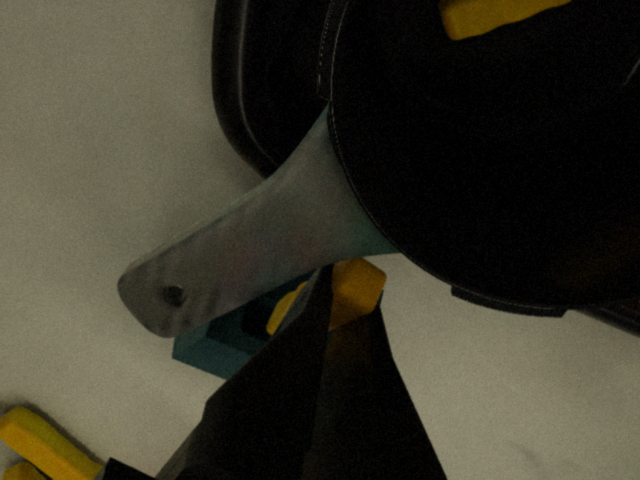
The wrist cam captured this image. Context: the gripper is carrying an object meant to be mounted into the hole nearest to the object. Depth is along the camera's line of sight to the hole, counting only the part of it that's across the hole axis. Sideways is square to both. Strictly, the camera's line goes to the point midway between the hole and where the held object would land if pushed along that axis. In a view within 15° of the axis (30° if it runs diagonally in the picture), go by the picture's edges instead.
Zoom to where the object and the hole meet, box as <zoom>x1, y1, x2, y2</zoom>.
<zoom>230, 250, 370, 390</zoom>
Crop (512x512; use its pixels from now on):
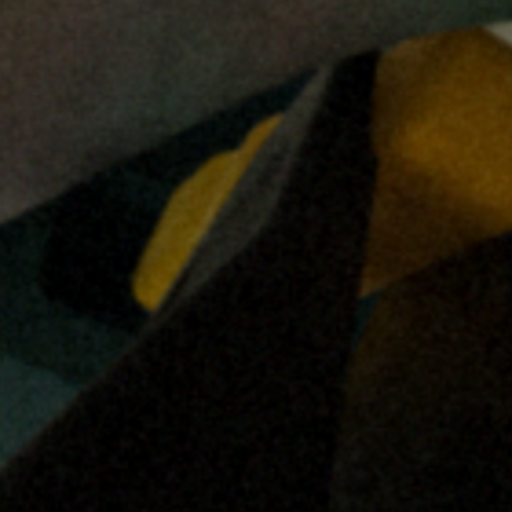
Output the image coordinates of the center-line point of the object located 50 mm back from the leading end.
[474, 122]
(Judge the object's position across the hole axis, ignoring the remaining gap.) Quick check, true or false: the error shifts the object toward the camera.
False
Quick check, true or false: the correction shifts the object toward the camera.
True
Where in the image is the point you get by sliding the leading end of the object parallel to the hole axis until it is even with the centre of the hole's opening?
[187, 277]
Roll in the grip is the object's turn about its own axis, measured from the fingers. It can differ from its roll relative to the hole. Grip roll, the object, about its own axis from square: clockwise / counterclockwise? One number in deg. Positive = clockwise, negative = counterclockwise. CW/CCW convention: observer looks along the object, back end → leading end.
2
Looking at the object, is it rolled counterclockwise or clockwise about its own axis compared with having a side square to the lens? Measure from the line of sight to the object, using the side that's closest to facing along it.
counterclockwise
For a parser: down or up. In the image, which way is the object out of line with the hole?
down
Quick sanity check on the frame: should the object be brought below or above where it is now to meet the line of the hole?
Above
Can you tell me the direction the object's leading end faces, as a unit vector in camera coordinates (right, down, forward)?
[-0.43, 0.30, 0.85]
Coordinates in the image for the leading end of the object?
[196, 272]
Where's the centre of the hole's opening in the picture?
[128, 249]
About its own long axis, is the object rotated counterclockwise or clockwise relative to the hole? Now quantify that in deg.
clockwise, 8 degrees
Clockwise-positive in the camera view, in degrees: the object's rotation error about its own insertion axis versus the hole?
8°
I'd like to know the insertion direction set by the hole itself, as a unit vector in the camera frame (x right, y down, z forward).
[-0.43, 0.31, 0.85]
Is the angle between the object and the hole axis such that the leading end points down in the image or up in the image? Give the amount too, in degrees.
0 degrees
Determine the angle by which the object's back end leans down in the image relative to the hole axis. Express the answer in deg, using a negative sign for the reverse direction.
0
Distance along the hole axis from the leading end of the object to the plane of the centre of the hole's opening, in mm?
2.0 mm
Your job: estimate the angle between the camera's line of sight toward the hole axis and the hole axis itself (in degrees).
25 degrees
